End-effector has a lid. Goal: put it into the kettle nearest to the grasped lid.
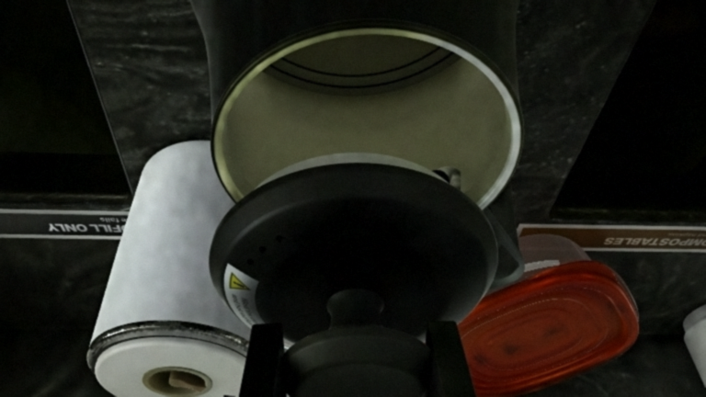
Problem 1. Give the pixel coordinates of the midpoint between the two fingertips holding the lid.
(356,347)
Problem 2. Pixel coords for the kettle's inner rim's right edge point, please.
(512,155)
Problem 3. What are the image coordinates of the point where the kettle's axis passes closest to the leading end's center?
(368,173)
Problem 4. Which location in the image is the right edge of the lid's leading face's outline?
(469,234)
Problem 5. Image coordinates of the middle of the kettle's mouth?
(367,162)
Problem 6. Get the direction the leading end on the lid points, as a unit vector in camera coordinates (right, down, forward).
[-0.03, -0.71, 0.71]
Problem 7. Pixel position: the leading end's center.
(352,240)
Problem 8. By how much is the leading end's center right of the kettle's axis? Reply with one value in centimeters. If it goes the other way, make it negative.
-0.5
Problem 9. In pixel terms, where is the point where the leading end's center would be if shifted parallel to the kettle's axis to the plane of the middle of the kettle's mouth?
(352,229)
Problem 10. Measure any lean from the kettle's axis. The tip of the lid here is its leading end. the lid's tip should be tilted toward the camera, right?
yes
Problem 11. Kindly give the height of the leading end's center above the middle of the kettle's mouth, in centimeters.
0.4 cm
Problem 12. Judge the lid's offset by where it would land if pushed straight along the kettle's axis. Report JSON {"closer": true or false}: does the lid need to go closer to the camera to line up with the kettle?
{"closer": true}
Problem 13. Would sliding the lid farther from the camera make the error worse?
Yes
